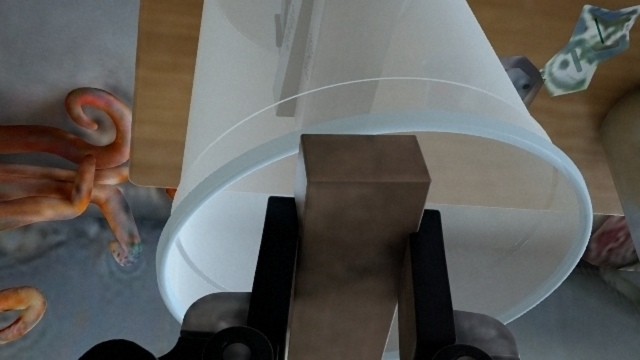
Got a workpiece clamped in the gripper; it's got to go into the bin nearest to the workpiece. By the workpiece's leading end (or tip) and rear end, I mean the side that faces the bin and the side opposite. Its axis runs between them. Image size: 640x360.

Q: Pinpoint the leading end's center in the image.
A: (337, 255)

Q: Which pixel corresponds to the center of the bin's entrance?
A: (376, 272)

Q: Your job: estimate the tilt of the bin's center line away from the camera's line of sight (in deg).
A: 59°

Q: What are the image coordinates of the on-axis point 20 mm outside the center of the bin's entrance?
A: (389, 340)

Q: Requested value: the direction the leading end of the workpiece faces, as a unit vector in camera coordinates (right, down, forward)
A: [-0.12, -0.67, 0.73]

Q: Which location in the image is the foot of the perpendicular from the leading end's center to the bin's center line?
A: (380, 292)

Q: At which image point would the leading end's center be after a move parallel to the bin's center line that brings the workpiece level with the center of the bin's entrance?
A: (334, 233)

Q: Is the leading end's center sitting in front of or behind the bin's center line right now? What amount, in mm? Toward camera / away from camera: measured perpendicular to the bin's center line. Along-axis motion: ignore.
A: In front, 21 mm

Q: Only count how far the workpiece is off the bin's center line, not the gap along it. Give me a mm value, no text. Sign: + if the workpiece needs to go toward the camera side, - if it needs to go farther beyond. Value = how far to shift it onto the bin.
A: -21

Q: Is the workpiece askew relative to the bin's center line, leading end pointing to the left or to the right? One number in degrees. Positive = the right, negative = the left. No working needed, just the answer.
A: -1

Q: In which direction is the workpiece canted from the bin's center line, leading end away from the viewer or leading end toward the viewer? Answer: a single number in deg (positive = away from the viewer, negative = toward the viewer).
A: 8

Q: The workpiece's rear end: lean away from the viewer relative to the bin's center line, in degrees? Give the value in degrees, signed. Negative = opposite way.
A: -8
